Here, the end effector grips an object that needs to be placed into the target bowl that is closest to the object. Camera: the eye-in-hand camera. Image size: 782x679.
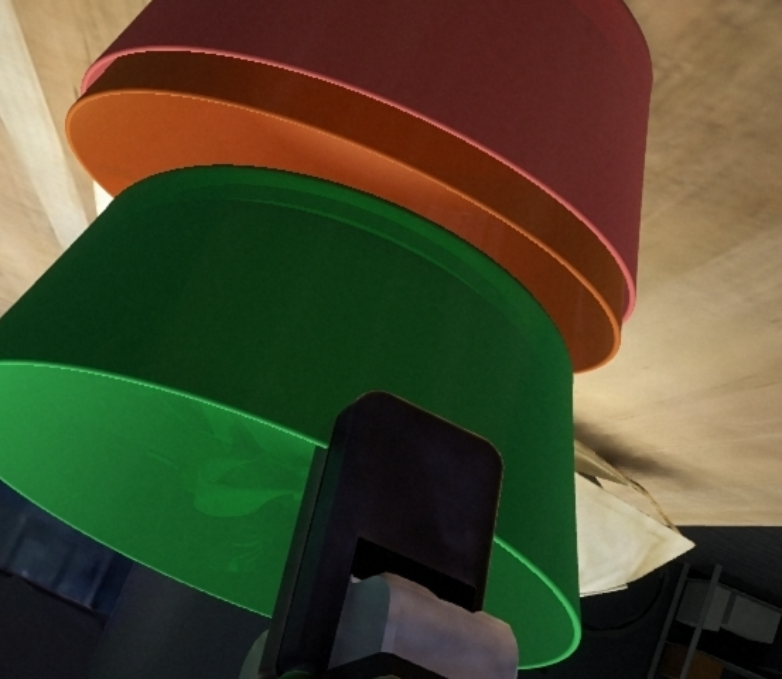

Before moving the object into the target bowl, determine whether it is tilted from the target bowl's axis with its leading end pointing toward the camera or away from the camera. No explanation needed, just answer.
Away
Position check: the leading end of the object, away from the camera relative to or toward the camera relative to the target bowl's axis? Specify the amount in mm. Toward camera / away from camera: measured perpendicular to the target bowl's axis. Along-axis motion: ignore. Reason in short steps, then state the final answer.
Leading end at x=329, y=317, target bowl at x=331, y=250
Gap along the axis ≈ 14.6 mm
Pushed straight in, it lands at x=356, y=252
Its miss has a component of 8.2 px toward the camera
Scale that way ≈ 1.42 px/mm
Offset = 8.2 / 1.42 = 5.8 mm
Answer: Toward, 5.8 mm
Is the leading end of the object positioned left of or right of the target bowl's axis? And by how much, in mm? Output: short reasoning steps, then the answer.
Leading end at x=329, y=317, target bowl at x=331, y=250
Gap along the axis ≈ 14.6 mm
Pushed straight in, it lands at x=356, y=252
Its miss has a component of 23.9 px right
Scale that way ≈ 4.89 px/mm
Offset = 23.9 / 4.89 = 4.9 mm
Answer: Right, 4.9 mm
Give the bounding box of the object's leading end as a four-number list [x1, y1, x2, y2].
[108, 159, 573, 435]
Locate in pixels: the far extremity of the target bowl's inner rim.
x=308, y=310
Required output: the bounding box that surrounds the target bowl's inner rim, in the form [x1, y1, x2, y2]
[72, 91, 612, 370]
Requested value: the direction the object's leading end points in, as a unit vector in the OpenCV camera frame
[0.36, -0.84, 0.41]
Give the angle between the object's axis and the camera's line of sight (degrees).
63 deg
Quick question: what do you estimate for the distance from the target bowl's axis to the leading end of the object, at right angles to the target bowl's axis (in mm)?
7.6 mm
